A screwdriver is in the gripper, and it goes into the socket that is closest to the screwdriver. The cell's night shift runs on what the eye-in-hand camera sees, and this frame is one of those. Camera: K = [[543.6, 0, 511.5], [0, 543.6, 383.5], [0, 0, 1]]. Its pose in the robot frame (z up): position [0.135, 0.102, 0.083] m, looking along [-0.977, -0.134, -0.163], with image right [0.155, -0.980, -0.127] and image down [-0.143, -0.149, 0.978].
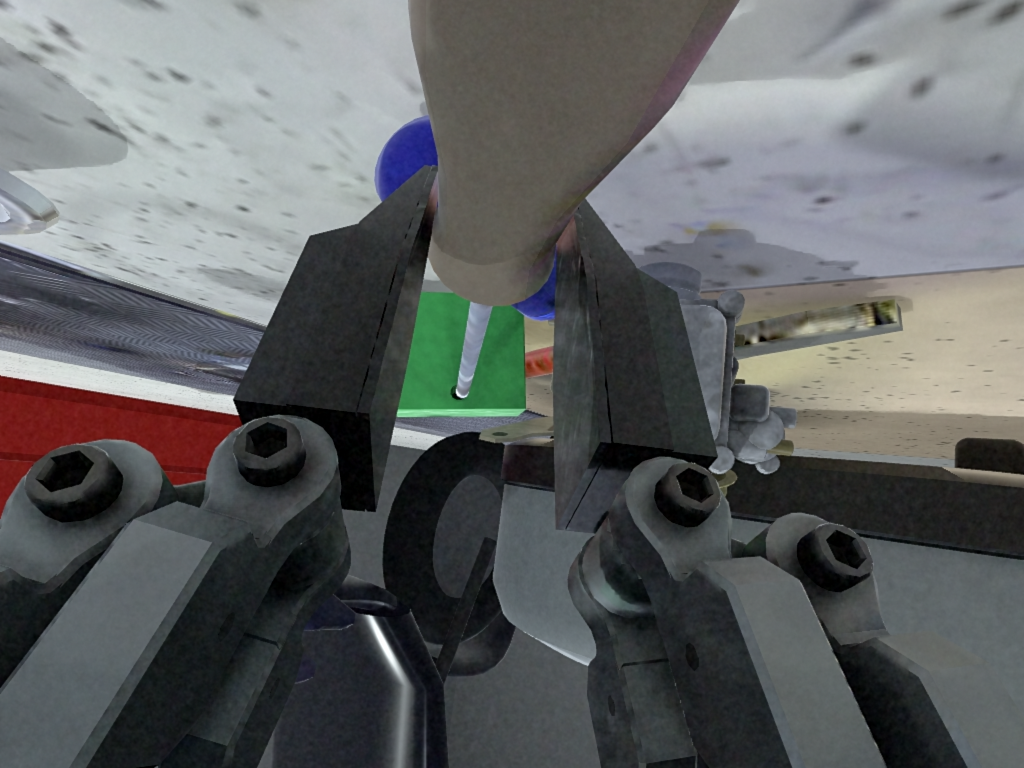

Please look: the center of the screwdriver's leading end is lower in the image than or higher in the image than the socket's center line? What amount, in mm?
lower, 0.1 mm
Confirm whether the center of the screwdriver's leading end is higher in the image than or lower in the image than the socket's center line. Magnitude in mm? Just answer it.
lower, 0.1 mm
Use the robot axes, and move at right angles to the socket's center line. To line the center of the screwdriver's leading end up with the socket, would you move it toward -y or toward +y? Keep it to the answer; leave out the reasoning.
+y
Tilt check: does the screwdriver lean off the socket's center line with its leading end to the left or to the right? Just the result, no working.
left
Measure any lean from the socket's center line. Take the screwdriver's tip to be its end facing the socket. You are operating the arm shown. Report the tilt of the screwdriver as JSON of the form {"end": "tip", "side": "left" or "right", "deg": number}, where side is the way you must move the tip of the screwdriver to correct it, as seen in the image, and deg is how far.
{"end": "tip", "side": "right", "deg": 2.8}
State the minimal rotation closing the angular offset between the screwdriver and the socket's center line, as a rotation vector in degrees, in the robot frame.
[0, -4, 2]
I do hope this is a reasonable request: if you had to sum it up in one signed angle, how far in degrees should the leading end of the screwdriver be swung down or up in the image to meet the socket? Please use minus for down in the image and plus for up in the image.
+3.4°
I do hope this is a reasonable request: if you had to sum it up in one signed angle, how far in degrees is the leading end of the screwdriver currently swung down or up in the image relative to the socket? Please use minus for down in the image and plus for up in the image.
-3.4°
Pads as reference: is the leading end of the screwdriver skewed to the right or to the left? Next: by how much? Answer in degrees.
left, 1.2°
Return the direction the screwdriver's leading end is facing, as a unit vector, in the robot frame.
[-1.00, -0.01, 0.07]
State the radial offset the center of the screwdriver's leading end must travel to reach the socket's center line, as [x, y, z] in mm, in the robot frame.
[-0.1, 1.6, 0.1]
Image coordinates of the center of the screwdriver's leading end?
(462, 391)
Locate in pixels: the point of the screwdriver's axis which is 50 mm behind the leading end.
(471, 364)
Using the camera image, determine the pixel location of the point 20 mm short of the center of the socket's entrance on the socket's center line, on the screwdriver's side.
(458, 385)
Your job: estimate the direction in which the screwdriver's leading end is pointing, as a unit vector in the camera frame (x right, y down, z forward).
[-0.15, 0.21, 0.97]
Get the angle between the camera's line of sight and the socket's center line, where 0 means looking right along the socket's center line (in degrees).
7.8°
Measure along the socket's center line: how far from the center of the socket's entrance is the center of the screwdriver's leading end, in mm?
Hard to tell when looking along the axis: roughly 0 to 15 mm. A look from the side would help.
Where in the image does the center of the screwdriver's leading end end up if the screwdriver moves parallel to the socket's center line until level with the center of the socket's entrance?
(462, 392)
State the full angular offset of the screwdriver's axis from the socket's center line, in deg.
4.4°
